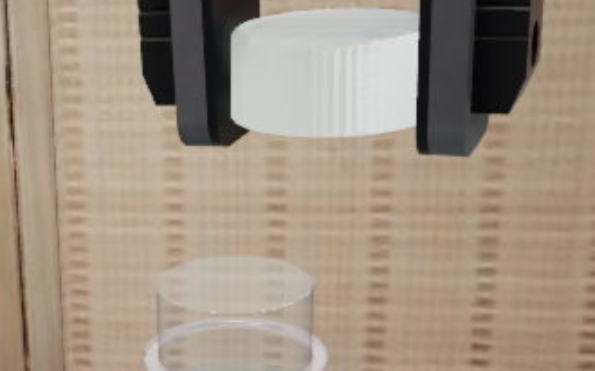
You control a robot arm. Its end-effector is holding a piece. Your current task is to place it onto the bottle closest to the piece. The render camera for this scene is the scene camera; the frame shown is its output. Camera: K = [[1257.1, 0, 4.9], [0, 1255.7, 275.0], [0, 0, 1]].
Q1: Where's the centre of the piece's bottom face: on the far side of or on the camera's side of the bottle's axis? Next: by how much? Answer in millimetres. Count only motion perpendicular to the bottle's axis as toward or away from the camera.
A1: 5 mm to the camera's side

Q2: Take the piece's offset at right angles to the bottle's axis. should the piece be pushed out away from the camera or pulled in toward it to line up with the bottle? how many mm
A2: pushed out away from the camera, 5 mm

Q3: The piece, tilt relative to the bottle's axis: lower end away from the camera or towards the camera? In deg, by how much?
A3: 1 degree towards

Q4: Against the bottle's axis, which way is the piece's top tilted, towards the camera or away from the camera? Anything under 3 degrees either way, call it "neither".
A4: neither

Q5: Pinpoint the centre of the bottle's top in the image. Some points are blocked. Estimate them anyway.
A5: [233, 282]

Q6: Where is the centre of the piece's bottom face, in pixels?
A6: [331, 113]

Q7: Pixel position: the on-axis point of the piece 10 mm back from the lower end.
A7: [331, 48]

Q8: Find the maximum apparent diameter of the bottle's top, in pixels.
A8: 157

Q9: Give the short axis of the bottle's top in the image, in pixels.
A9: 57

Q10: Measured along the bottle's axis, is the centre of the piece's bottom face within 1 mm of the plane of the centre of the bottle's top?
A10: no

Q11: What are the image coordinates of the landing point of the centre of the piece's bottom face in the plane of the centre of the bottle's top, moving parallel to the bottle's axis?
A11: [328, 294]
